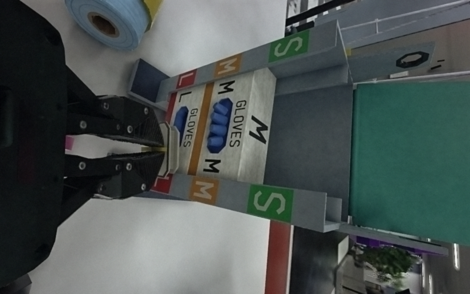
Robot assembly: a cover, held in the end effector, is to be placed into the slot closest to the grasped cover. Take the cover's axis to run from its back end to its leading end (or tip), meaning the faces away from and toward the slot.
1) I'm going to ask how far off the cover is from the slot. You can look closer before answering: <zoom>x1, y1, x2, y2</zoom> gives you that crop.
<zoom>90, 60, 270, 240</zoom>
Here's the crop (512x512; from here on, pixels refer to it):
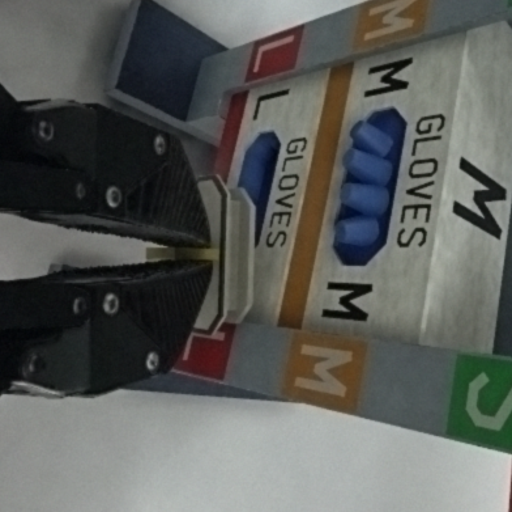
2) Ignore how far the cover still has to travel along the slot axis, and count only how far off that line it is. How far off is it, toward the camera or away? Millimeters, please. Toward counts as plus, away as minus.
+21.4 mm
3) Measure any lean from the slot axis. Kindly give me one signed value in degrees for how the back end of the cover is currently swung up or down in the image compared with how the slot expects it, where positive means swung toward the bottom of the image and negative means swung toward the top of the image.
+13°
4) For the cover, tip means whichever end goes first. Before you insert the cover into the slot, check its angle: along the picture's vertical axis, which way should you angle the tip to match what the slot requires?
Down
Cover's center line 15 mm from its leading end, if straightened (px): (200, 244)
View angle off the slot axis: 57°
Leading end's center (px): (234, 255)
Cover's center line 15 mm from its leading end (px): (198, 254)
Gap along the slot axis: 11.1 mm
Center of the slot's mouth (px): (250, 194)
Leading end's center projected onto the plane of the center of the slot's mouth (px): (258, 262)
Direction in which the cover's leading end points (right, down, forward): [0.63, 0.04, 0.77]
